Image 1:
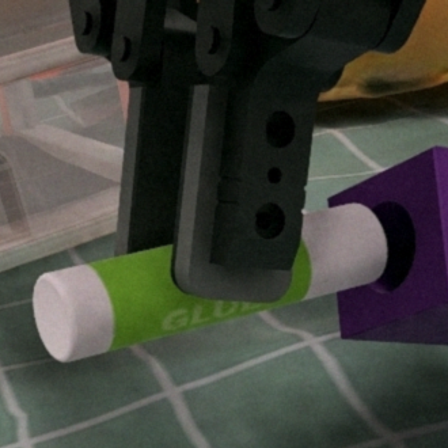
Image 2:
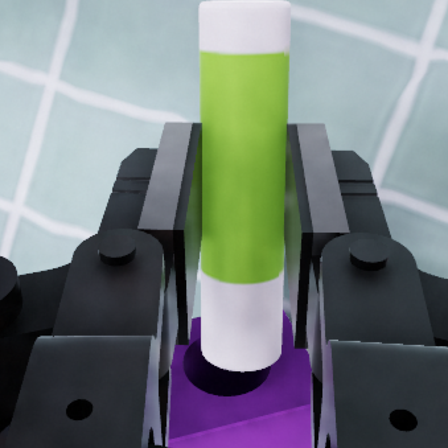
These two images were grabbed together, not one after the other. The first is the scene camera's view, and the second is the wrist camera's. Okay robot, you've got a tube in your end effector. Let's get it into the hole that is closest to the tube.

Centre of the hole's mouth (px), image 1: [385, 246]
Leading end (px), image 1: [363, 242]
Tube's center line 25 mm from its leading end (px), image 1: [259, 267]
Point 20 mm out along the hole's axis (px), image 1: [303, 238]
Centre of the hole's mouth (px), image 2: [226, 362]
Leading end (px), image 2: [241, 352]
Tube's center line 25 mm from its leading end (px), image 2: [242, 237]
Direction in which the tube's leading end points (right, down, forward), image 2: [0.01, 0.96, 0.28]
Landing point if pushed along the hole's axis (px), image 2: [241, 363]
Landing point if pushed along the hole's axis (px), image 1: [376, 243]
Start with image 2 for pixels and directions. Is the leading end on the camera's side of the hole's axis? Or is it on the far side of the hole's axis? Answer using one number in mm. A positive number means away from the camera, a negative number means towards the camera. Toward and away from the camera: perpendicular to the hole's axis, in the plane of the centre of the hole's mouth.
0
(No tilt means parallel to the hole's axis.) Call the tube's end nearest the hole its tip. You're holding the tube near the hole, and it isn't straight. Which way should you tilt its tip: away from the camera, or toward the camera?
away
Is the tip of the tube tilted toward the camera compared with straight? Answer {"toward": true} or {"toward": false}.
{"toward": true}
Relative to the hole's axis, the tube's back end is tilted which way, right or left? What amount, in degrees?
0°
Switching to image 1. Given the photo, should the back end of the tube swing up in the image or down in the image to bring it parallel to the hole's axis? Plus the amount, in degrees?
16° up
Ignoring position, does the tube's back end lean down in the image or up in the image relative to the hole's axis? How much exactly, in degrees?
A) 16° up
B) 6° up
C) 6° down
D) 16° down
D
